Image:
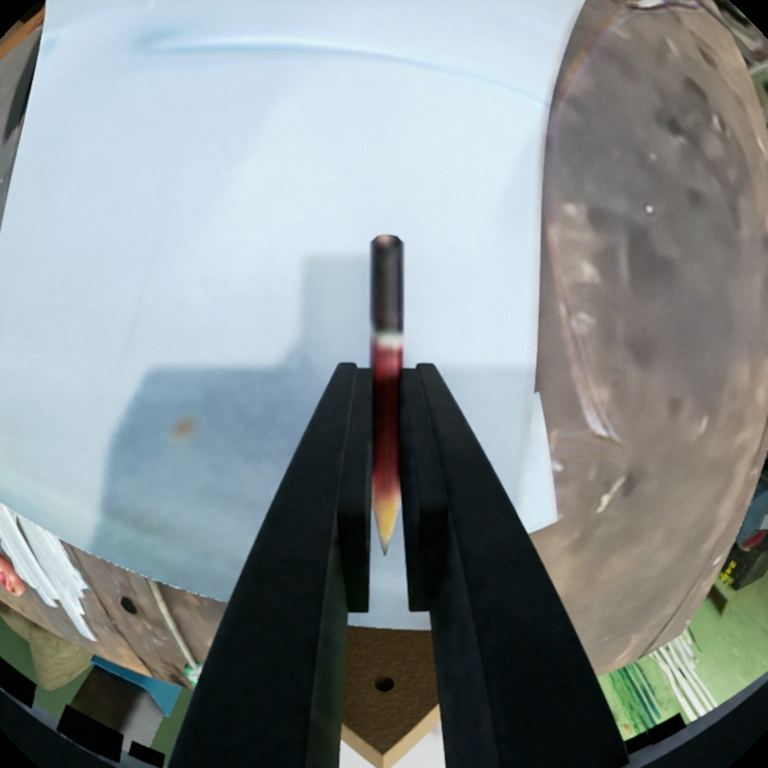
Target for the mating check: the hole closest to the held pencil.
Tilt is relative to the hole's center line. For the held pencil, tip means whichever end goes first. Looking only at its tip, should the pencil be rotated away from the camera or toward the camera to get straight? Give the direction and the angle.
Away from the camera, 6°

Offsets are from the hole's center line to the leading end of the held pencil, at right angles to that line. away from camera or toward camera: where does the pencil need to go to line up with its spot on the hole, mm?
toward camera, 1.6 mm
